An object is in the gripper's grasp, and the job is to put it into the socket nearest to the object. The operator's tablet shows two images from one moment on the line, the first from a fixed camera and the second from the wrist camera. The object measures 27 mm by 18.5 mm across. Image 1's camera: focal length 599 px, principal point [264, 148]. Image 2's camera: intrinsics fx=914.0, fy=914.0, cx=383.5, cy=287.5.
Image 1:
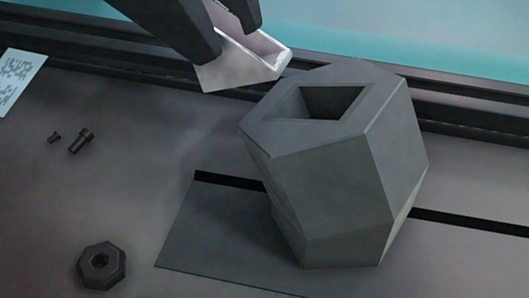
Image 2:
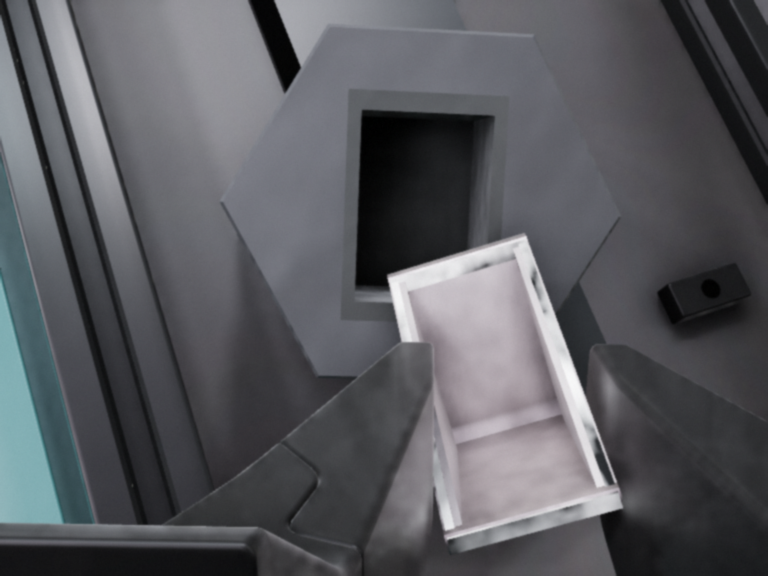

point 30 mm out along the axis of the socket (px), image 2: [453, 222]
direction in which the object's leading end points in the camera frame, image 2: [0.06, -0.14, 0.99]
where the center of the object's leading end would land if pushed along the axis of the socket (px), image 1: [265, 113]
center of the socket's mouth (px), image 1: [317, 102]
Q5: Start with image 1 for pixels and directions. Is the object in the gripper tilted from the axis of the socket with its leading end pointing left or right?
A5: left
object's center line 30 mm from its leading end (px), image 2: [500, 412]
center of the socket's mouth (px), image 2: [424, 209]
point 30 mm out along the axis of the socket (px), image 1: [287, 22]
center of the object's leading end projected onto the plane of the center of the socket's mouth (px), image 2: [466, 328]
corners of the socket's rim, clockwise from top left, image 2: [361, 109], [494, 115], [484, 305], [354, 301]
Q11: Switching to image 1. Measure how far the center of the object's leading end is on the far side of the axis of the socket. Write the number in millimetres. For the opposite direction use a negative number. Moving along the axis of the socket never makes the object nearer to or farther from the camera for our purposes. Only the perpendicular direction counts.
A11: 6.9
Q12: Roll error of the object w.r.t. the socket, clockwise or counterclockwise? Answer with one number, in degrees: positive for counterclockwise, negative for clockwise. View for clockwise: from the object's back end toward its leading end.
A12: 20
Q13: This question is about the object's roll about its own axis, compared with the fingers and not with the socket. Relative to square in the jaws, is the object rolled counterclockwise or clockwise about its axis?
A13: counterclockwise
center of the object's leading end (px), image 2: [484, 349]
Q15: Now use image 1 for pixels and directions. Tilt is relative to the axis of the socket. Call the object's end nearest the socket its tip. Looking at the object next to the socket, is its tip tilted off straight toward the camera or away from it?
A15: Its tip is tilted off toward the camera.
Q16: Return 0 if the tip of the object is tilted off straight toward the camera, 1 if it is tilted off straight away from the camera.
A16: 0
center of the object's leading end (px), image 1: [249, 74]
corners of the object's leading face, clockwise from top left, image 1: [222, 70], [293, 57], [278, 79], [203, 92]
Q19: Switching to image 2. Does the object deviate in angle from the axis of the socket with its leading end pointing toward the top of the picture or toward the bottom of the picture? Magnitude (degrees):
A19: 0°
